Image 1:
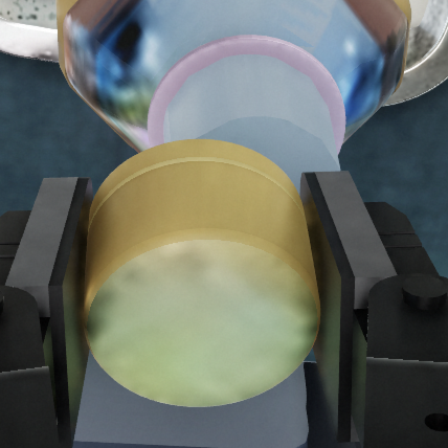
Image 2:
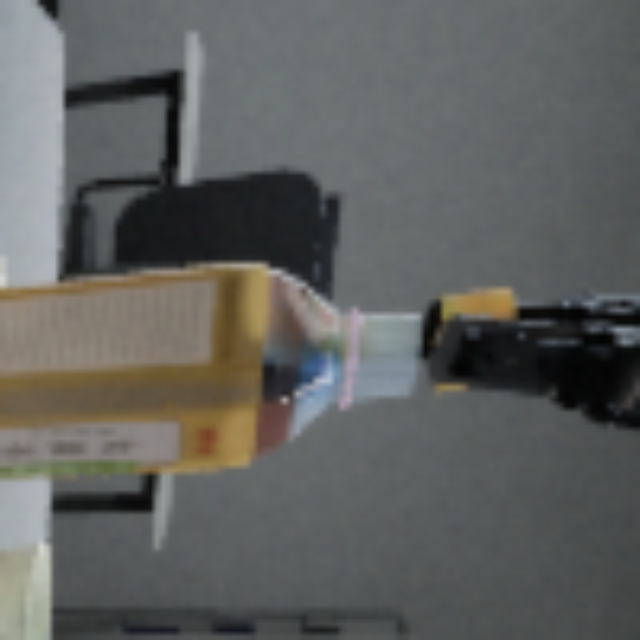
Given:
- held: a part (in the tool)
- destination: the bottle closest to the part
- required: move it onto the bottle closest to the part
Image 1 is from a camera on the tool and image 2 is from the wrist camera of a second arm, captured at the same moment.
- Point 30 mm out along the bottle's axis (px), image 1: (270, 320)

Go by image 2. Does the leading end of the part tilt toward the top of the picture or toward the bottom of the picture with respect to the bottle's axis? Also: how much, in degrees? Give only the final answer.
Down, 4 degrees

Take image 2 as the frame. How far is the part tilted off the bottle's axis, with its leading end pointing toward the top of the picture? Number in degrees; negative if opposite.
-4
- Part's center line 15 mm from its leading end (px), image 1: (200, 297)

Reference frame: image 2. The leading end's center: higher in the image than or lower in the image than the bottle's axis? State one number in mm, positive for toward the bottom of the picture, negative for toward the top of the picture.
-2.4

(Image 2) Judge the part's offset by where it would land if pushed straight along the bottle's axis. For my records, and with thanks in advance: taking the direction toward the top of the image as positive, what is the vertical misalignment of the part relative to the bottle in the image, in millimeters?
+2.4 mm
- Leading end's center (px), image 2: (436, 345)
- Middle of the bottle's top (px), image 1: (255, 192)
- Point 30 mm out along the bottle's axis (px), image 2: (515, 347)
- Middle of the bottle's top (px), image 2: (414, 354)
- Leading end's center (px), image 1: (196, 226)

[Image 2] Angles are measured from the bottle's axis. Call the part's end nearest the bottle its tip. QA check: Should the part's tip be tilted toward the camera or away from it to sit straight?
The tip should be tilted 2° toward the camera.

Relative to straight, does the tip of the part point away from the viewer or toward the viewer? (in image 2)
away
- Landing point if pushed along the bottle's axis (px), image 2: (411, 347)

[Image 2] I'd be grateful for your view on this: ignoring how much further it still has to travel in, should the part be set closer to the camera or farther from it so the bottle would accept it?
closer

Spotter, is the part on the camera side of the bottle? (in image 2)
No
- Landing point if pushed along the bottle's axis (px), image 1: (195, 197)
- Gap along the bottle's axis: 7.7 mm

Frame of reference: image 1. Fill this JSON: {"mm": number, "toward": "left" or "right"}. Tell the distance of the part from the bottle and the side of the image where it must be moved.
{"mm": 9.3, "toward": "right"}

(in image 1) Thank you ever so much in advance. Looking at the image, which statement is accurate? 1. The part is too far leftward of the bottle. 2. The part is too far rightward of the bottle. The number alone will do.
1
